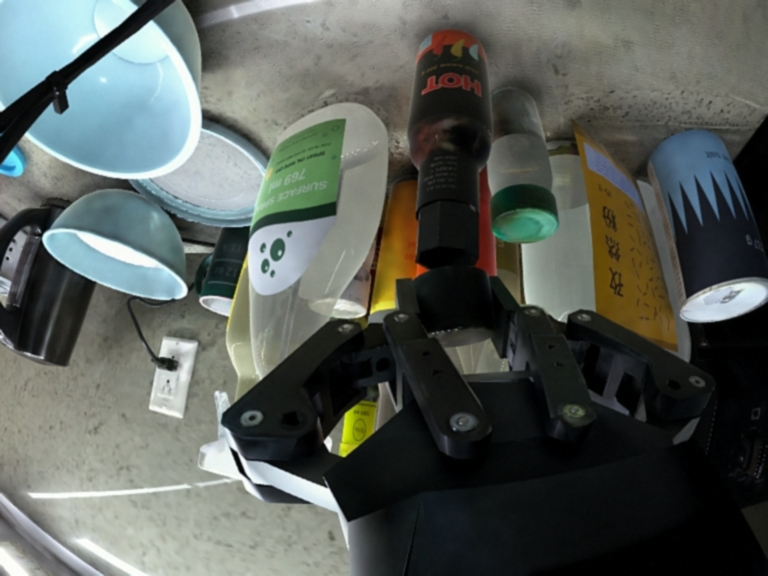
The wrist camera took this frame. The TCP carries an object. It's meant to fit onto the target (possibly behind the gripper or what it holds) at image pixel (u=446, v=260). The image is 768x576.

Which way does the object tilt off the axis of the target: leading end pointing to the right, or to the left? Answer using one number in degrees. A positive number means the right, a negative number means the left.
-9
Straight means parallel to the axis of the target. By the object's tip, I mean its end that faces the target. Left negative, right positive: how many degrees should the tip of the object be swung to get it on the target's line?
9°
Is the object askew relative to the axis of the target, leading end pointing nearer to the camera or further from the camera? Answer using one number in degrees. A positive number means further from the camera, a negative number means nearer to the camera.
-1
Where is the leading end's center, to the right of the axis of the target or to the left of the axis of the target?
right
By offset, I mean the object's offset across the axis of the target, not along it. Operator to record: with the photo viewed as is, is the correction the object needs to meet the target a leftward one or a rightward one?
Leftward
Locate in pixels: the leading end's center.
(449, 281)
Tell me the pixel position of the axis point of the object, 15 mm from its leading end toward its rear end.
(453, 314)
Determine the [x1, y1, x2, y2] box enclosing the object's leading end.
[410, 265, 488, 295]
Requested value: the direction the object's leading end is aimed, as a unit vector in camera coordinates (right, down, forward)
[-0.05, -0.93, 0.36]
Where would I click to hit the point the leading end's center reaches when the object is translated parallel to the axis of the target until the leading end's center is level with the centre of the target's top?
(450, 261)
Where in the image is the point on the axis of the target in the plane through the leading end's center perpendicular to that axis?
(445, 280)
